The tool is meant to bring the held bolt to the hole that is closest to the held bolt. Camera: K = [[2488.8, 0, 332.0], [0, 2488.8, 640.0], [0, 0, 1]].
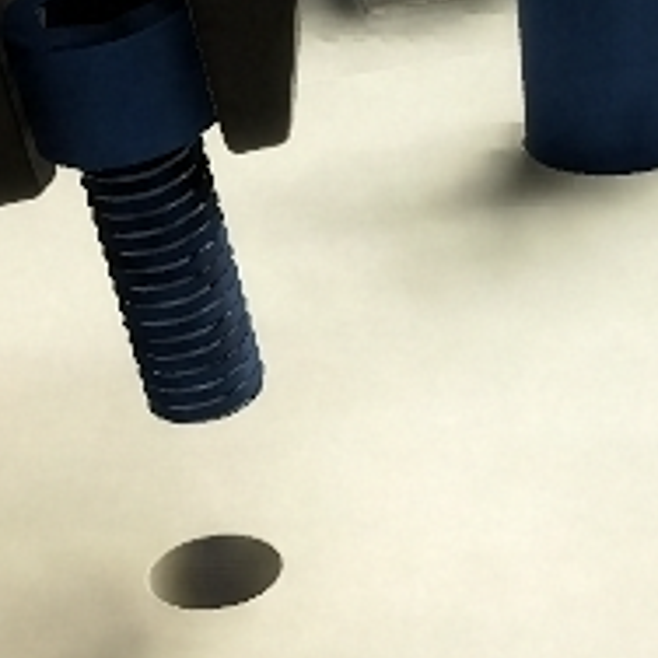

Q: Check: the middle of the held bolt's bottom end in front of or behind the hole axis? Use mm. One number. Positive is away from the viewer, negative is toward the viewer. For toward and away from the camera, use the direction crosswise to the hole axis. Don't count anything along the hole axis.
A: 4

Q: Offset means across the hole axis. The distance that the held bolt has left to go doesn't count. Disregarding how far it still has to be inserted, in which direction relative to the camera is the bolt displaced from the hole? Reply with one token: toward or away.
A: away

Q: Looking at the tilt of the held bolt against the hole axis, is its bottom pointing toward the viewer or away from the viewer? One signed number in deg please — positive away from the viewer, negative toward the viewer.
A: 3

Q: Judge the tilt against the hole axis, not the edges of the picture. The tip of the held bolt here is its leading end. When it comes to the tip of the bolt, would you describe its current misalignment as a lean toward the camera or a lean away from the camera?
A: Away

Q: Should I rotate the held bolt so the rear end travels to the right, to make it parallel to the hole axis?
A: Yes

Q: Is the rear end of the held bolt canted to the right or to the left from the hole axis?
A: Left

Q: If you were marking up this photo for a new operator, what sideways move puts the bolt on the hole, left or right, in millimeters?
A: Left, 1 mm

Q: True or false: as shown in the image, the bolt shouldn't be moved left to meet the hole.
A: False
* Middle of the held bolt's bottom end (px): x=208, y=393
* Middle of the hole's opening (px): x=214, y=570
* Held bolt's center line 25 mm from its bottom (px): x=111, y=53
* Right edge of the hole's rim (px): x=280, y=559
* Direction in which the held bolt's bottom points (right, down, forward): [0.20, 0.76, 0.61]
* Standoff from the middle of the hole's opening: 11 mm
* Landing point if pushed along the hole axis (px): x=230, y=535
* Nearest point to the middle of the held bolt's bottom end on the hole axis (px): x=191, y=426
